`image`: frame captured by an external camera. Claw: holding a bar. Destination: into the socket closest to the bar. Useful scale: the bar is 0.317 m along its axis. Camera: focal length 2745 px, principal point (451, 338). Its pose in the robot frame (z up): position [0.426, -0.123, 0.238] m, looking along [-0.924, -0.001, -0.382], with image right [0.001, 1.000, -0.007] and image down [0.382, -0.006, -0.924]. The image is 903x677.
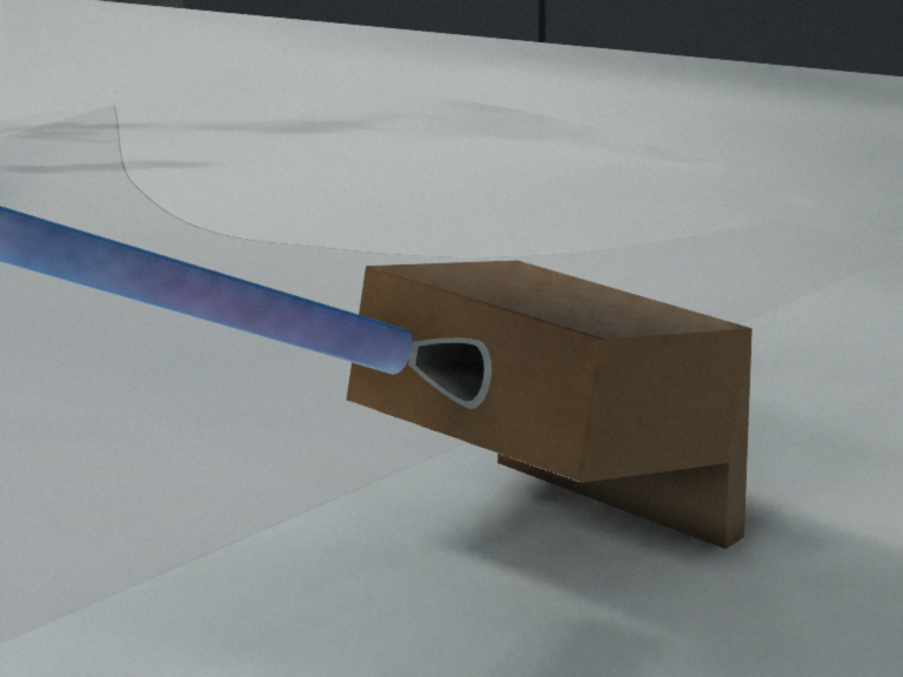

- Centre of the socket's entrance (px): (449, 366)
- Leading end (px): (383, 346)
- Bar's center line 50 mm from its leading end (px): (151, 277)
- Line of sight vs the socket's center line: 41°
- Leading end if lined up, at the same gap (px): (378, 372)
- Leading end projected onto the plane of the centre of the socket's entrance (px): (454, 341)

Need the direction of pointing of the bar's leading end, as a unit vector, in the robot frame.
[-0.57, 0.68, -0.46]

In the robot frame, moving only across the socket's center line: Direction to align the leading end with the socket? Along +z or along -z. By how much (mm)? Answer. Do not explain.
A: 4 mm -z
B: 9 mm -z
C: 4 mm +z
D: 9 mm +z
A

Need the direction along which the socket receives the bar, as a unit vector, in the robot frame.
[-0.71, 0.66, -0.25]

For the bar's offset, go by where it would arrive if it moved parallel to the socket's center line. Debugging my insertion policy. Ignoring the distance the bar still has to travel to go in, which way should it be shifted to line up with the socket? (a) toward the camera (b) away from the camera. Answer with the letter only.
b

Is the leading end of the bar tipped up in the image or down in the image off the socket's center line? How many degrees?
Down, 15°

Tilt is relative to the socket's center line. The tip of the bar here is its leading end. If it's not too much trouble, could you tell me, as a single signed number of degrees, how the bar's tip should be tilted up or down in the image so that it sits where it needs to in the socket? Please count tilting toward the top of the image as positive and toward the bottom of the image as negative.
+15°

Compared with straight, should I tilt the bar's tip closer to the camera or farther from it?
Farther from the camera.

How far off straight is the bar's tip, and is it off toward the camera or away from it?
2°, toward the camera
